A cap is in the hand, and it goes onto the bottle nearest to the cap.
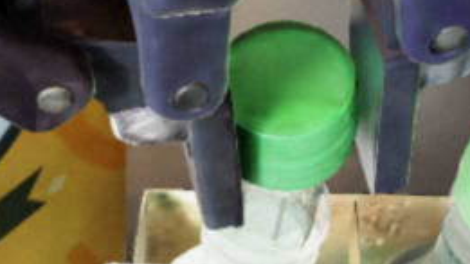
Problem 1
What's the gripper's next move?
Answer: Swing the cap's tail end 7° right and 8° farther from the camera, pivoting on its lower end. Then push it straight on.
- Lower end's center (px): [285, 132]
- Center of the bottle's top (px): [276, 156]
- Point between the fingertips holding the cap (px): [289, 167]
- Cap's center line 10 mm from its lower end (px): [284, 101]
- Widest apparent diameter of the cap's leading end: 140 px
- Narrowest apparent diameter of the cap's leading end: 119 px
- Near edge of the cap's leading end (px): [273, 193]
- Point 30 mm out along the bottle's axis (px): [299, 45]
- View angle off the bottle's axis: 38°
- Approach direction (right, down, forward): [-0.06, 0.61, 0.79]
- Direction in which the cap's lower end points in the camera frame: [0.08, 0.52, 0.85]
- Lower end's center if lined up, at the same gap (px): [281, 131]
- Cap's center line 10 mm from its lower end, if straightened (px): [292, 96]
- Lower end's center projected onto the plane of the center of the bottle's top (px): [279, 157]
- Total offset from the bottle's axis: 0.6 mm
